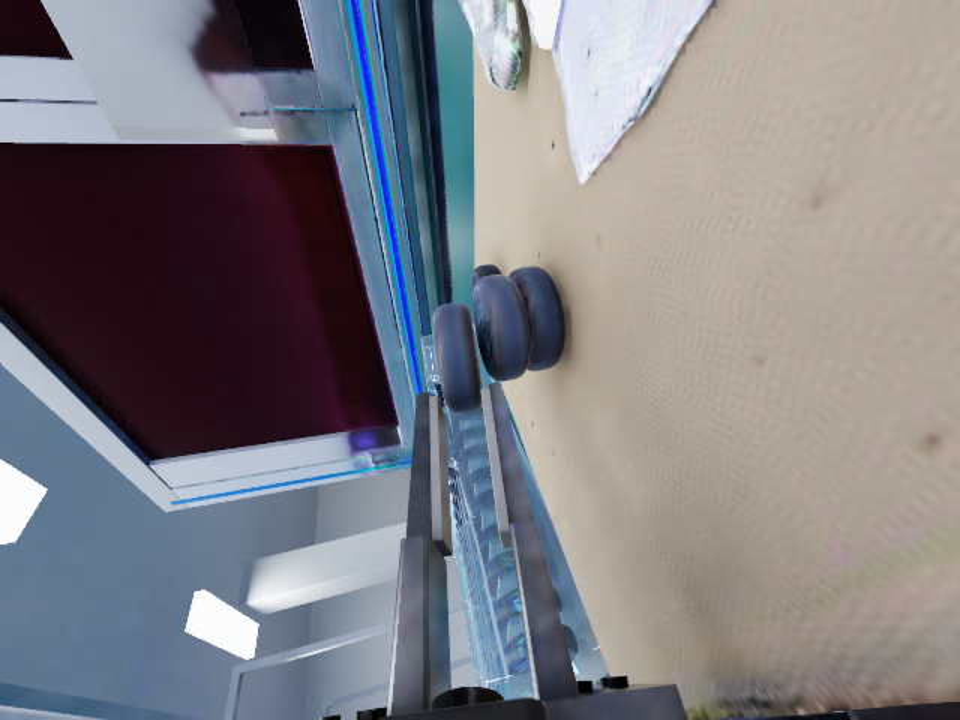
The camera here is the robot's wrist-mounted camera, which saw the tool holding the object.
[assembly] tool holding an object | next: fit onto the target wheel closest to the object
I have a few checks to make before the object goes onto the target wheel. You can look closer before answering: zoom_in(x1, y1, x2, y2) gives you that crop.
zoom_in(350, 250, 620, 520)
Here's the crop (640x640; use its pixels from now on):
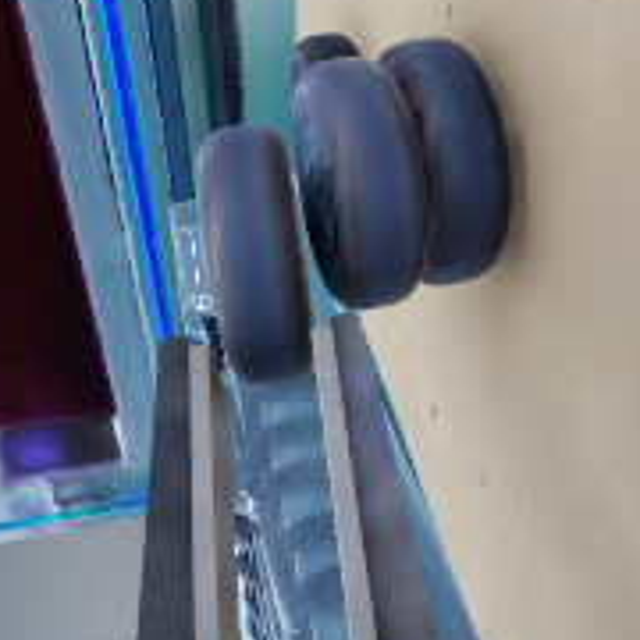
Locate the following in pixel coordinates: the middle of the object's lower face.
(302, 248)
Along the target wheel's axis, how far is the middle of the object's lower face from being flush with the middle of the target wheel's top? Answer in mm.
4 mm
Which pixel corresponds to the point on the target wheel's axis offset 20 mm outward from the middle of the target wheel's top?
(200, 210)
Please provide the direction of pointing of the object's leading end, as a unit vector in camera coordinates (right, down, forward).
[0.99, -0.15, -0.01]
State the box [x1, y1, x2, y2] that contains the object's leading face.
[284, 128, 320, 368]
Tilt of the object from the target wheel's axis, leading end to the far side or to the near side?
Near side
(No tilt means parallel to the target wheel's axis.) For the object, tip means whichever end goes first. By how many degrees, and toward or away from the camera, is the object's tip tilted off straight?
10.4 degrees, toward the camera.
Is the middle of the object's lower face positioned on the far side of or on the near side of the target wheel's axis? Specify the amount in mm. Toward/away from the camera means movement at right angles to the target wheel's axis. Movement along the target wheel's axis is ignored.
Hard to tell from this view: somewhere between 15 mm to the near side and 1 mm to the near side. I'd look again from closer, or from another side.
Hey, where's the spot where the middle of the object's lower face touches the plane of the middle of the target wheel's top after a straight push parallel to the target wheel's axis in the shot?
(327, 244)
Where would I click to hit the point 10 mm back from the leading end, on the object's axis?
(244, 257)
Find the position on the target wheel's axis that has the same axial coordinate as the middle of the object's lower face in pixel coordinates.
(289, 195)
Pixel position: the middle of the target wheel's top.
(314, 191)
